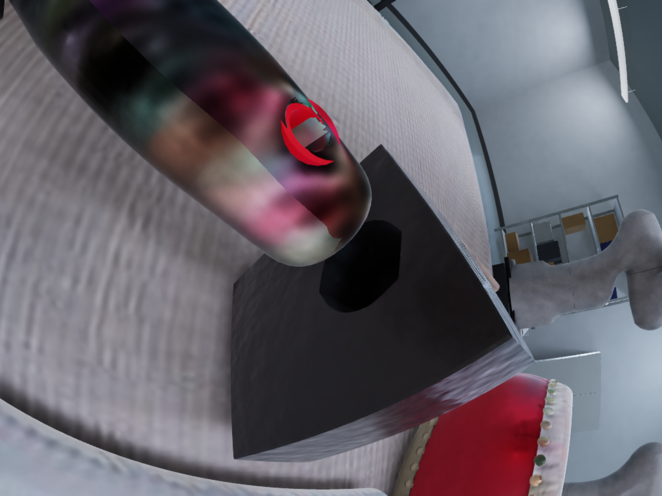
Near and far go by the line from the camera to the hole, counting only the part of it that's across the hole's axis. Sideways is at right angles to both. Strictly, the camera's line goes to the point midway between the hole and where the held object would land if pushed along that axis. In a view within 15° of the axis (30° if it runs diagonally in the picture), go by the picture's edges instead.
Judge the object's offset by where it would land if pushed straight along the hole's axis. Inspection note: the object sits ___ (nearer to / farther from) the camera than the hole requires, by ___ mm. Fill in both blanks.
Nearer to, 10.5 mm

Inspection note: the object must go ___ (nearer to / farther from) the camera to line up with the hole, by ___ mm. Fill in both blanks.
Farther from, 10.5 mm

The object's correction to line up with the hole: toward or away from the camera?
Away

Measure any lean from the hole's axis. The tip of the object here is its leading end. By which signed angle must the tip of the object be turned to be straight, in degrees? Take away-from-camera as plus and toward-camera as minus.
+9°

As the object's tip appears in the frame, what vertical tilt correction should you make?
Tip tilted up

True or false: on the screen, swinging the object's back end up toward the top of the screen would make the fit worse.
True
